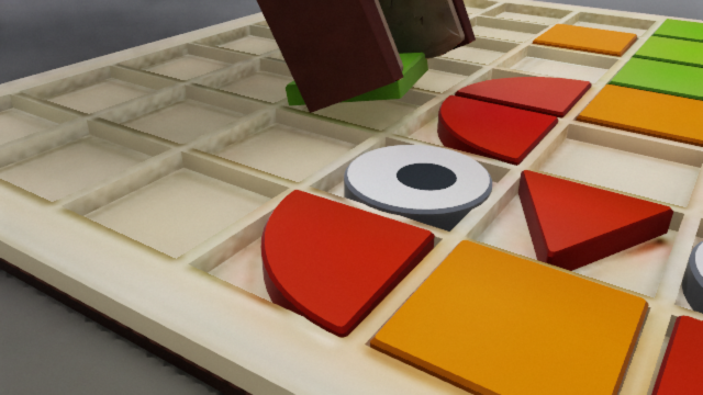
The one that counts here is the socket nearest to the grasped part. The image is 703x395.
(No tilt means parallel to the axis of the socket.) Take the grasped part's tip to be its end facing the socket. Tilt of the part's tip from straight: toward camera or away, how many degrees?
Toward, 6°
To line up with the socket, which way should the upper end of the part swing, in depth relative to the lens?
Toward the lens
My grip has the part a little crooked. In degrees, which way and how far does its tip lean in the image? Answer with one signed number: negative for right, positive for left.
-9°
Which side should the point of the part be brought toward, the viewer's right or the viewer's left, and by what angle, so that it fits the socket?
The viewer's left, 9°
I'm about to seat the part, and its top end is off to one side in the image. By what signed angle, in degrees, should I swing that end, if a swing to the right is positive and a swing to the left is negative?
9°
